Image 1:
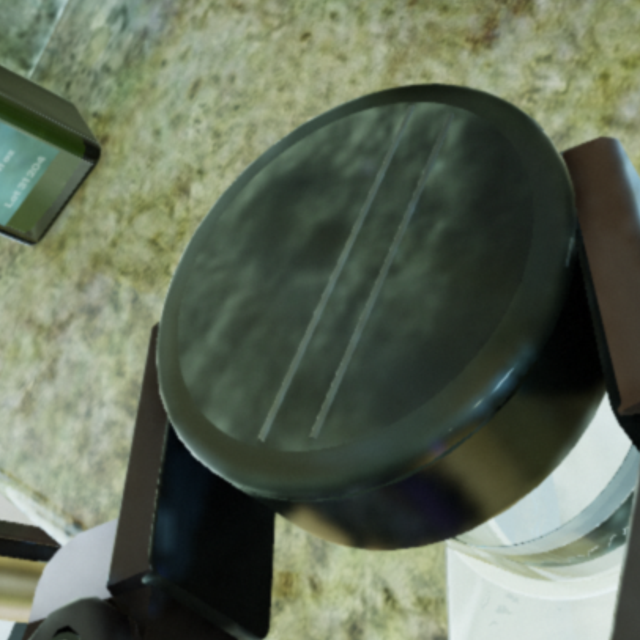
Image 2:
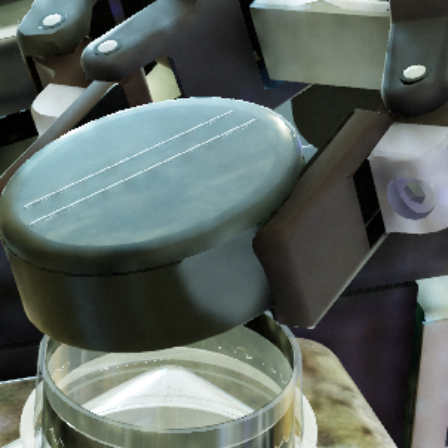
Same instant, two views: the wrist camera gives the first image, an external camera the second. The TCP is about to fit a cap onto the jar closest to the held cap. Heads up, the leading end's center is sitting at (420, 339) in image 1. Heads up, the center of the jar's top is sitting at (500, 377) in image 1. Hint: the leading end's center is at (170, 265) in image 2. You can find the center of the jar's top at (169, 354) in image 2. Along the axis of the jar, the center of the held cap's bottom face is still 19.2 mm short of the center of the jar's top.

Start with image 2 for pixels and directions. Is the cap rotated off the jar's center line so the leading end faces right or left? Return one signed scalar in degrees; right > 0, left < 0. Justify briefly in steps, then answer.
Leading end at (170, 265)
10 mm back along its center line: (157, 218)
If it were straight, that would be at (171, 217)
The difference has a component of 13.8 px left
At about 5.67 px/mm, that's 13.8 / 5.67 = 2.4 mm
Its back end leans asin(2.4 / 10) = 14° that way, so its leading end points right
Answer: 14
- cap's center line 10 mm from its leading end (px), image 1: (383, 300)
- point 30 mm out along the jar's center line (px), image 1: (364, 314)
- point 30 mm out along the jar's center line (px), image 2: (172, 213)
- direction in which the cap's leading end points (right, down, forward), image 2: [0.26, 0.81, 0.52]
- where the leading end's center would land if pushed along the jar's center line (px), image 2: (168, 354)
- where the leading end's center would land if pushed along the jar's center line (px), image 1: (502, 377)
